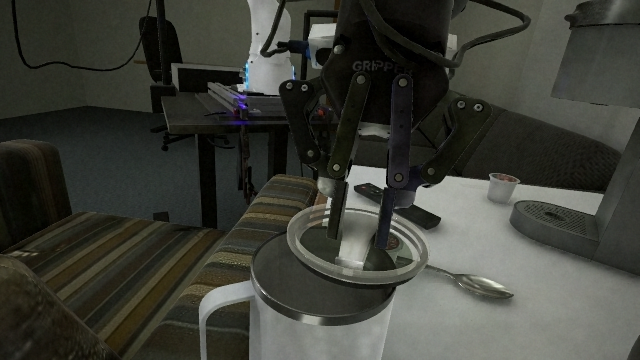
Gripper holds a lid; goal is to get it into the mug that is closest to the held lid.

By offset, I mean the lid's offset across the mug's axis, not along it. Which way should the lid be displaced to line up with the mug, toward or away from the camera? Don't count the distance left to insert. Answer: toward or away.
toward
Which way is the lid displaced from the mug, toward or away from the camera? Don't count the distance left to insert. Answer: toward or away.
away
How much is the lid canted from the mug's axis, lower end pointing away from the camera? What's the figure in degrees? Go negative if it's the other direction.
-1
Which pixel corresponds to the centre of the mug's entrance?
(324, 261)
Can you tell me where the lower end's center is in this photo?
(355, 246)
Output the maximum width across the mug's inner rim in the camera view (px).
142 px
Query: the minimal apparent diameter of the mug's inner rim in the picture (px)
86 px
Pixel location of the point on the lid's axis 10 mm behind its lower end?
(357, 233)
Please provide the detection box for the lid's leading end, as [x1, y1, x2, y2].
[291, 217, 420, 290]
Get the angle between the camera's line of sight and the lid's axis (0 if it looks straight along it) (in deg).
59°
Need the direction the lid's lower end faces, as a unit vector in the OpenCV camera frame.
[-0.09, 0.93, 0.34]
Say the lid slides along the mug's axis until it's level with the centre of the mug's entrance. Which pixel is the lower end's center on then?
(354, 250)
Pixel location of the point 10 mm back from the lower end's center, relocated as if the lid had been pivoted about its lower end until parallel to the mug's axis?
(357, 233)
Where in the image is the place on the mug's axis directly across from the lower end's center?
(325, 258)
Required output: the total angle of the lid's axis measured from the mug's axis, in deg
1°
